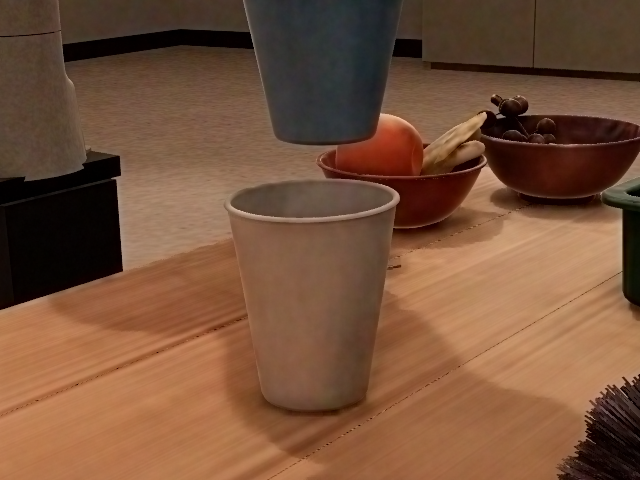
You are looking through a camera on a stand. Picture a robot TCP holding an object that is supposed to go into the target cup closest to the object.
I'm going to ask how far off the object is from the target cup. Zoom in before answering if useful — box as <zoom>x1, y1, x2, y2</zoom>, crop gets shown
<zoom>70, 0, 420, 350</zoom>
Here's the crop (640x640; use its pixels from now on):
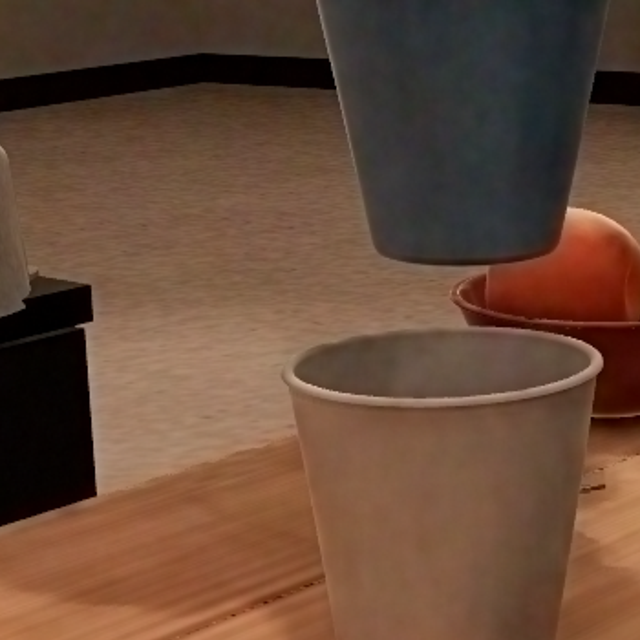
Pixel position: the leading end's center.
[466, 251]
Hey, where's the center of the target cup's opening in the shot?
[442, 361]
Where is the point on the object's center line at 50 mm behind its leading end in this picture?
[463, 69]
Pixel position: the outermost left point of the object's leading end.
[375, 253]
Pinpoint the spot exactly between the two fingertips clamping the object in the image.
[484, 52]
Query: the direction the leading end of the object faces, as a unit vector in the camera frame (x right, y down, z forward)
[0.02, 0.96, 0.27]
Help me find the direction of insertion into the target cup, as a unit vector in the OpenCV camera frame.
[0.02, 0.96, 0.28]
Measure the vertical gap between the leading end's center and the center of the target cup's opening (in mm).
34.4 mm
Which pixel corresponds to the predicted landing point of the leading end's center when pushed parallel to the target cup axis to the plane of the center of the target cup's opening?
[468, 371]
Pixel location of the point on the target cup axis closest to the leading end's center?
[440, 244]
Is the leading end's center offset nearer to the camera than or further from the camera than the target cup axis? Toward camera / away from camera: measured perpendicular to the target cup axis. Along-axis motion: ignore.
nearer
